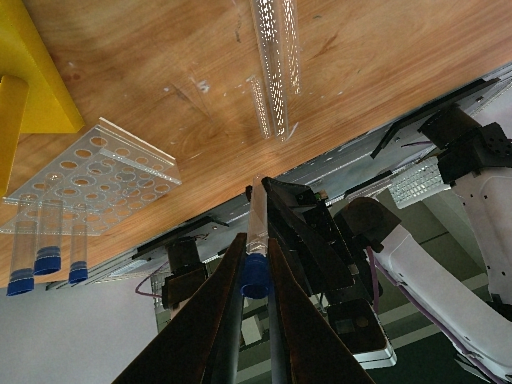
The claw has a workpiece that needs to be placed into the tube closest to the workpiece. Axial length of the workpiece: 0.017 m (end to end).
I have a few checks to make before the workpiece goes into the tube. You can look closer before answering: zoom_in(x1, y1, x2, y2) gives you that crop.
zoom_in(210, 240, 310, 340)
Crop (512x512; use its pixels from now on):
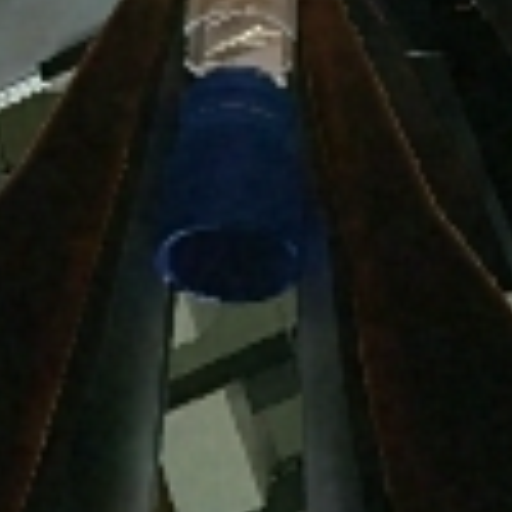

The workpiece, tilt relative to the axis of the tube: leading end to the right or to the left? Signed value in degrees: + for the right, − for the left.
0

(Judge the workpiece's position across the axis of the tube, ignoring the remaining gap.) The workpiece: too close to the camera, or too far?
Too far

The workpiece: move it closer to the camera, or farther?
Closer
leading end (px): (237, 94)
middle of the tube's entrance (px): (238, 49)
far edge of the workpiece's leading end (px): (235, 129)
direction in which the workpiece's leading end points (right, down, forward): [0.04, -0.53, 0.85]
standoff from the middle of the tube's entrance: 3.9 mm
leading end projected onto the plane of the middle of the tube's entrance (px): (238, 61)
